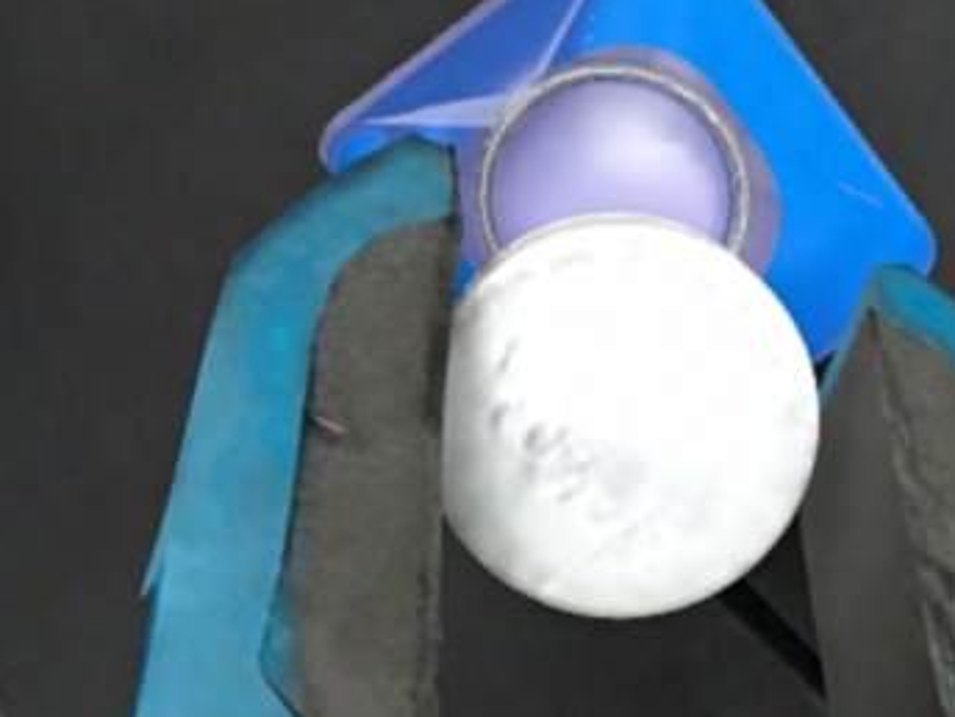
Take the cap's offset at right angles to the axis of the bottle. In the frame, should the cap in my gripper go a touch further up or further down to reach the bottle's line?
up

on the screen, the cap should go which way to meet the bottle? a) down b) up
b

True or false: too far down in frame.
True

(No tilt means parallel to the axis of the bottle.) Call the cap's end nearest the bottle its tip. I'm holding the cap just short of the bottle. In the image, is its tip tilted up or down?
Down
